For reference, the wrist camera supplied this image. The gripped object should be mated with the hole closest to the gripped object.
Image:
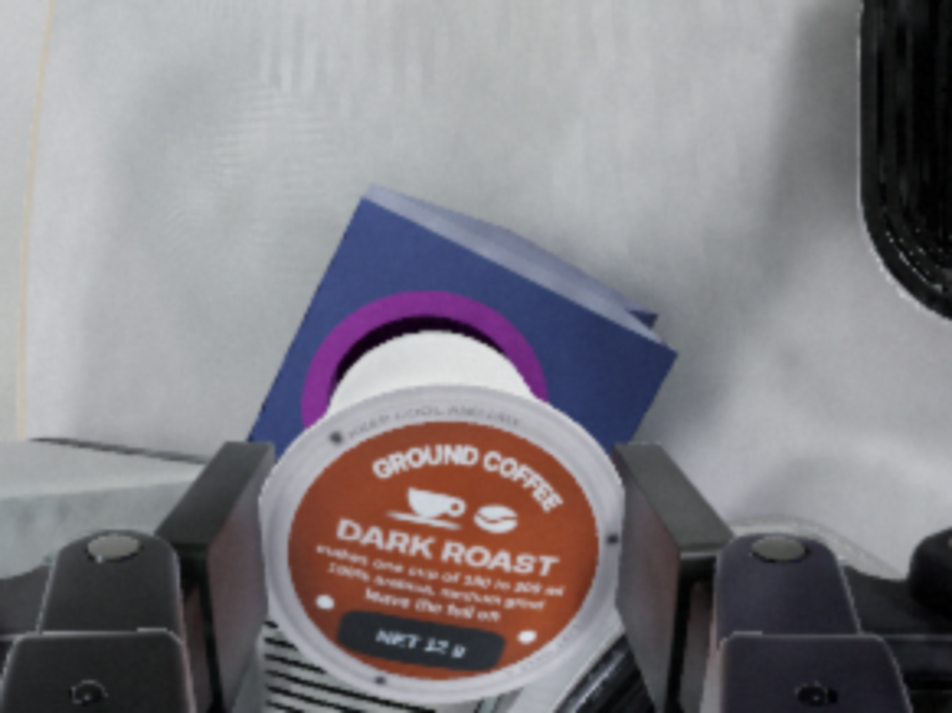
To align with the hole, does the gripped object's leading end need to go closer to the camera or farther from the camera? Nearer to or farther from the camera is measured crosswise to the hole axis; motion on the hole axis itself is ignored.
Farther
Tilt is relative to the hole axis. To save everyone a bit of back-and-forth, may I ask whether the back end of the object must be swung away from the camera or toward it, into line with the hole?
Toward
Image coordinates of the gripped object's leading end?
[432, 428]
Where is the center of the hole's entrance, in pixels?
[425, 412]
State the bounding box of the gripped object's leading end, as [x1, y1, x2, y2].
[329, 330, 534, 517]
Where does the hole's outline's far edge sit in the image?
[433, 501]
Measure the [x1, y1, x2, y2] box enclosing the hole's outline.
[326, 315, 524, 501]
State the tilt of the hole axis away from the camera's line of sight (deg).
19
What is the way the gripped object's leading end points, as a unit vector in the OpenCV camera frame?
[-0.09, -0.19, 0.98]
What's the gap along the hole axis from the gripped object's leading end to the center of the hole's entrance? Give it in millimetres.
27.1 mm
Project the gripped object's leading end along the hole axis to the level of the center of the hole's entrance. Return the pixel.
[427, 384]
